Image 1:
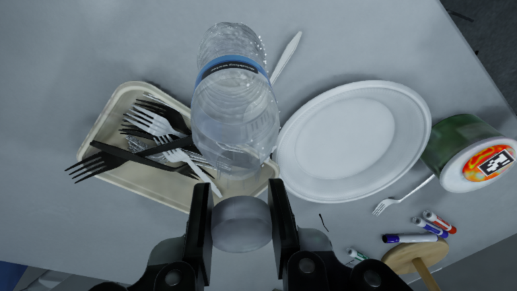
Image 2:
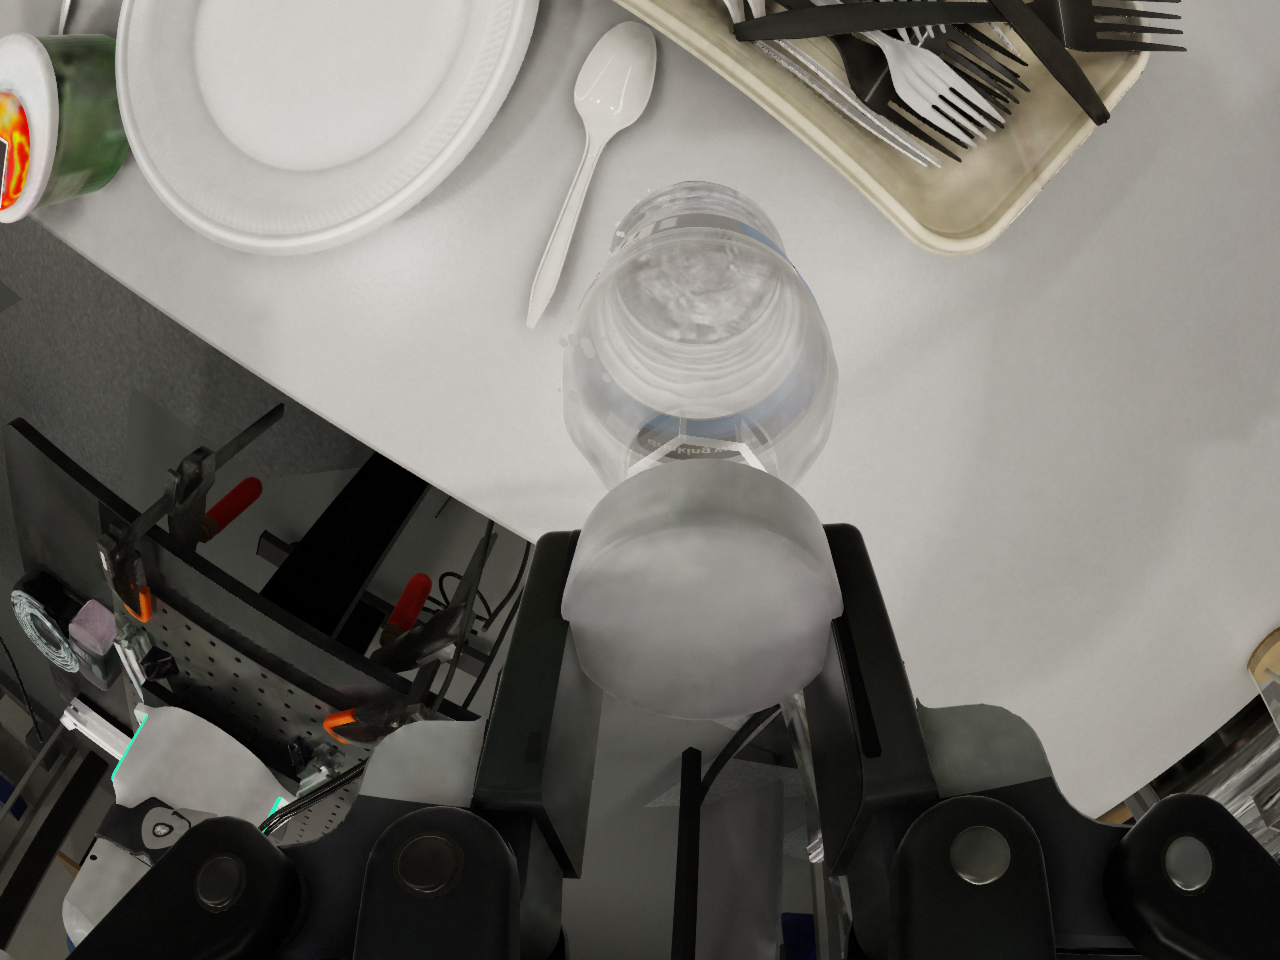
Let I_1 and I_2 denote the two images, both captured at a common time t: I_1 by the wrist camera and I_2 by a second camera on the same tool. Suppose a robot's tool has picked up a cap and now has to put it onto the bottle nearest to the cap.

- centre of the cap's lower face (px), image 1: (240, 214)
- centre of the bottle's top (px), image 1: (238, 176)
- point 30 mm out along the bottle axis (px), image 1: (241, 224)
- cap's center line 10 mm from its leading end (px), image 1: (241, 233)
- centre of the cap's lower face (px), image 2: (702, 565)
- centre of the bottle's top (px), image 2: (701, 505)
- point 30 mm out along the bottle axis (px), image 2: (700, 652)
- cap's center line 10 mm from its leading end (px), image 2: (702, 624)
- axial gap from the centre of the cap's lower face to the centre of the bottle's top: 20.9 mm
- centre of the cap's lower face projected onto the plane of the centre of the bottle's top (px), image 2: (702, 475)
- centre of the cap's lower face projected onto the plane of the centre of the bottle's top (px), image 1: (238, 182)
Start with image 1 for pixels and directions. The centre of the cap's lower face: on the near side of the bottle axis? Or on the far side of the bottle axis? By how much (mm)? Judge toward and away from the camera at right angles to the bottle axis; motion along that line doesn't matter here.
far side, 5.3 mm
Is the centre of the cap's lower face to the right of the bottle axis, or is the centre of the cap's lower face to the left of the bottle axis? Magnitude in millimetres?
left, 0.3 mm
